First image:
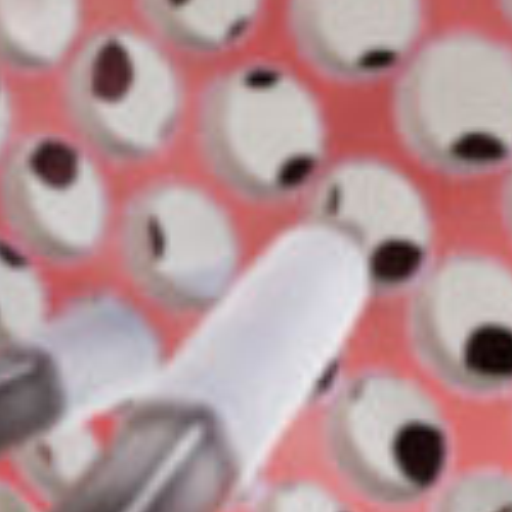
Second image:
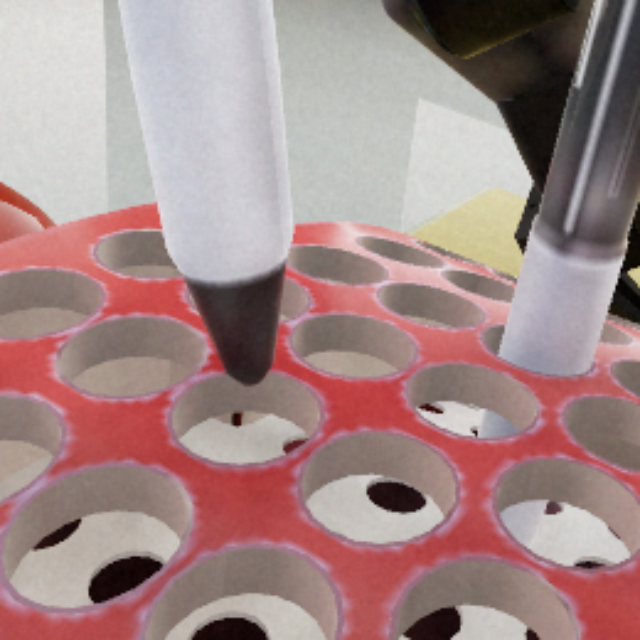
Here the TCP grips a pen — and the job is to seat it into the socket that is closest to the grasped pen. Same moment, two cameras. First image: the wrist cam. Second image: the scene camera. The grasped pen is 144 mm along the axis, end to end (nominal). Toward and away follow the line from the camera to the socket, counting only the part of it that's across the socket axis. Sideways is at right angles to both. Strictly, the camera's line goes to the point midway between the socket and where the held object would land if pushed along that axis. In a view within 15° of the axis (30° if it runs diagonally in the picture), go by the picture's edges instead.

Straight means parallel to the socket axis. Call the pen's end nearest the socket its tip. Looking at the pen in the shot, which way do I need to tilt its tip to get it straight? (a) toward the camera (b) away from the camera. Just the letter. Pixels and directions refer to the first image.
a

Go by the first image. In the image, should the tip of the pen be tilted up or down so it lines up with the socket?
down

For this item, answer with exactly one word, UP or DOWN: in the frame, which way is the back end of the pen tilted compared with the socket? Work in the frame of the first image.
DOWN

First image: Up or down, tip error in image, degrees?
Up 8°
